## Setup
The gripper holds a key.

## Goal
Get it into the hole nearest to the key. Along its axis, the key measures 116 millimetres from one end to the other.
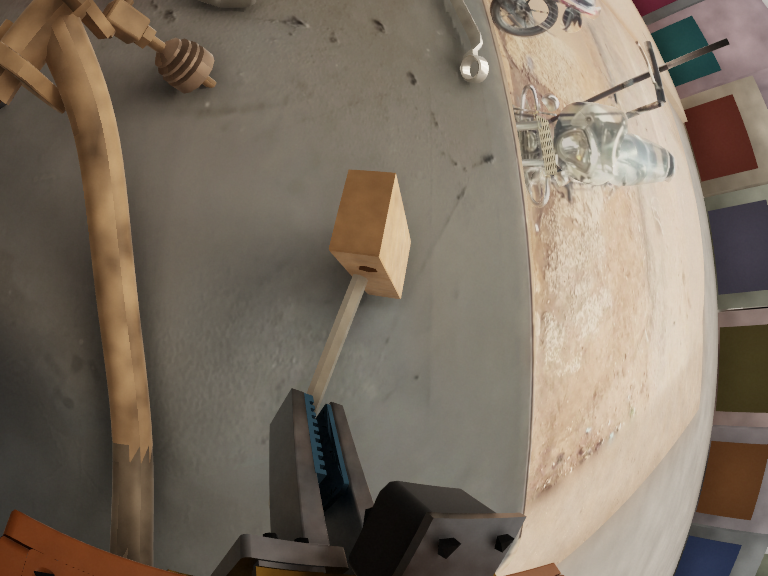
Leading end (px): (360, 277)
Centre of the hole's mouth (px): (367, 269)
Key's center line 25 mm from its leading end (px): (339, 331)
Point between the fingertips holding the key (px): (305, 417)
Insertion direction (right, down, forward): [0.18, -0.96, 0.20]
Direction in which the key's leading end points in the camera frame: [0.34, -0.91, 0.23]
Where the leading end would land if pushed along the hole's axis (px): (361, 273)
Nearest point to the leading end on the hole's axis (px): (366, 273)
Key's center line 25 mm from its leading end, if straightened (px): (349, 334)
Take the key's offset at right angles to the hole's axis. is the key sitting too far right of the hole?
no
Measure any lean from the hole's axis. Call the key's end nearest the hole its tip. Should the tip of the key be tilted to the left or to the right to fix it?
The tip should be tilted to the left.
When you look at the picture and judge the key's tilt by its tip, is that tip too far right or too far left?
The tip is too far right.
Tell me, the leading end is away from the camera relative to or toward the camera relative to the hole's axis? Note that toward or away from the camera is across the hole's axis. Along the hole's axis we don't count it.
Away
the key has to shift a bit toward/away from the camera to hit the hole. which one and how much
toward, 9.0 mm
